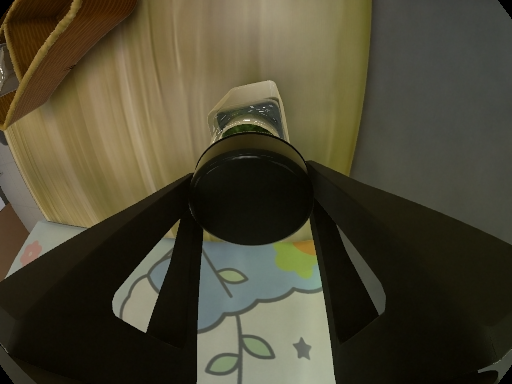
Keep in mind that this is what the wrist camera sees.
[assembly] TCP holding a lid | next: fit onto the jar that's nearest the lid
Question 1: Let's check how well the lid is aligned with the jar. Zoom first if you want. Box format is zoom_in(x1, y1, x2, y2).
zoom_in(150, 110, 350, 310)
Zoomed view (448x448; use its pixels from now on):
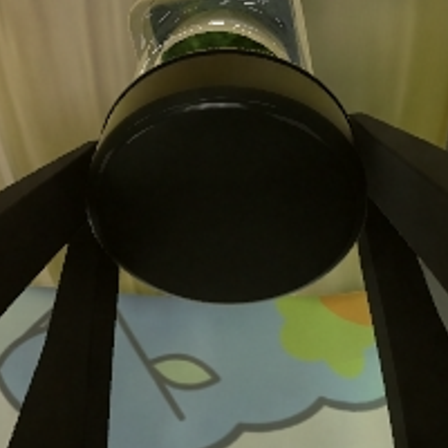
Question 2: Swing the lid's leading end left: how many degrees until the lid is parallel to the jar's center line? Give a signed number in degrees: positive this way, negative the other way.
-3.2
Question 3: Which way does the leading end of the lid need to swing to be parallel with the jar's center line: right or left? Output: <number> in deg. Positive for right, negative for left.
3.2
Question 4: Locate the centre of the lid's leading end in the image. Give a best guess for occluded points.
[227, 168]
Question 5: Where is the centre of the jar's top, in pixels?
[217, 104]
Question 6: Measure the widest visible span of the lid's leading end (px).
257 px
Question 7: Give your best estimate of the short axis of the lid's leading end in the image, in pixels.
209 px
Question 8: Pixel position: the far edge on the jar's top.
[208, 176]
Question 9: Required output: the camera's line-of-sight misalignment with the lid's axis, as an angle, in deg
37.1°
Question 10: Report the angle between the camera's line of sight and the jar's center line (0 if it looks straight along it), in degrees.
27.7°
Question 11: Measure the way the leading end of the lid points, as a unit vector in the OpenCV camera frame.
[0.00, -0.63, 0.78]
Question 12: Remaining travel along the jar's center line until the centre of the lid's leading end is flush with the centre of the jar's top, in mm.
23 mm
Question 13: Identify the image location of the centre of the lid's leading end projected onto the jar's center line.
[206, 167]
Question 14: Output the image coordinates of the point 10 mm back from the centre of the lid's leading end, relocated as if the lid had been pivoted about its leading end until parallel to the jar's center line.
[223, 206]
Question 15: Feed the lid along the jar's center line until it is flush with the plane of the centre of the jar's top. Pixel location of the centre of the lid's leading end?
[235, 105]
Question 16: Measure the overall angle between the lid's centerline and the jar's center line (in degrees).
3.7°
